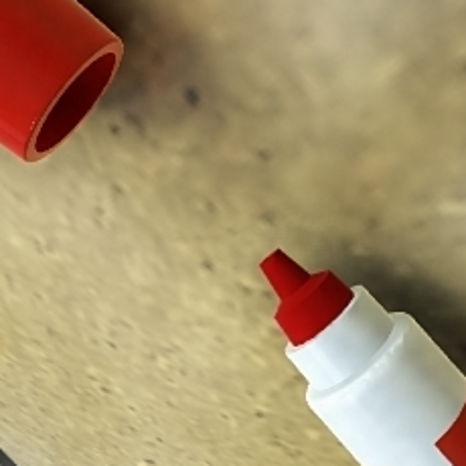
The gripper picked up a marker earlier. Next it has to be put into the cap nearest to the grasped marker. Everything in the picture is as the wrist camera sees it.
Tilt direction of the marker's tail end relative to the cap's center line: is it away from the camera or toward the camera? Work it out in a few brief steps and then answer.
If it were straight, the marker would be seen about 100° from end-on
It's seen about 93° from end-on
Its tail end leans 100 - 93 = 7° toward the camera, so its leading end points away from the camera
So: Toward
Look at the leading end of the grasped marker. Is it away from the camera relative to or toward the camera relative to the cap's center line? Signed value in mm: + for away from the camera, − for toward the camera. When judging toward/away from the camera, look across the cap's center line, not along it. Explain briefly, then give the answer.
Leading end at (268, 256), cap at (76, 103)
Gap along the axis ≈ 27.2 mm
Pushed straight in, it lands at (79, 110)
Its miss has a component of 6.6 px away from the camera
Scale that way ≈ 2.21 px/mm
Offset = 6.6 / 2.21 = 3.0 mm
So: 3.0
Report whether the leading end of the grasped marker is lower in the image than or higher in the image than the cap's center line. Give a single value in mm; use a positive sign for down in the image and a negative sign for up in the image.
0.4
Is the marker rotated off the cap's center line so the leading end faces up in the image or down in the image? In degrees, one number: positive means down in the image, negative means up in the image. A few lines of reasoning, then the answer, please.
Leading end at (268, 256)
30 mm back along its center line: (430, 440)
If it were straight, that would be at (450, 397)
The difference has a component of 44.5 px down in the image
At about 7.97 px/mm, that's 44.5 / 7.97 = 5.6 mm
Its tail end leans asin(5.6 / 30) = 11° that way, so its leading end points up in the image
So: -11
